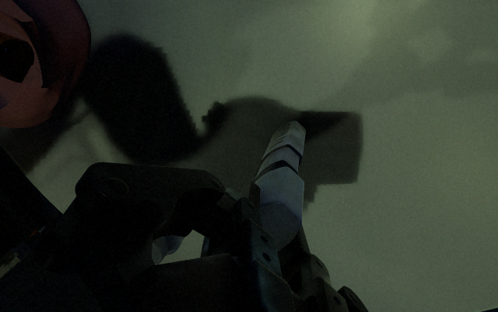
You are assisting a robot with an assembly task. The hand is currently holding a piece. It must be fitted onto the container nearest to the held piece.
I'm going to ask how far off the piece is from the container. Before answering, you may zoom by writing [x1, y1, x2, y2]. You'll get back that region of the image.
[220, 130, 350, 260]
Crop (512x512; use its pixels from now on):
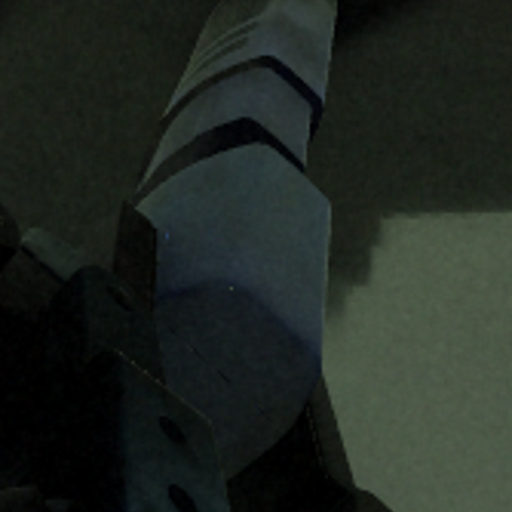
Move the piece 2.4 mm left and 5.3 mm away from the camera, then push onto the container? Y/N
Yes. It's already straight, so go ahead.
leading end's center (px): (208, 251)
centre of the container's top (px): (209, 203)
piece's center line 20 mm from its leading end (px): (190, 314)
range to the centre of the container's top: 21.0 cm
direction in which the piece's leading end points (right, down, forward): [0.23, -0.37, 0.90]
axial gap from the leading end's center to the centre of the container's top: 24.7 mm
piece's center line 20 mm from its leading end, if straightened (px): (189, 317)
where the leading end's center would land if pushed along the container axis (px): (228, 185)
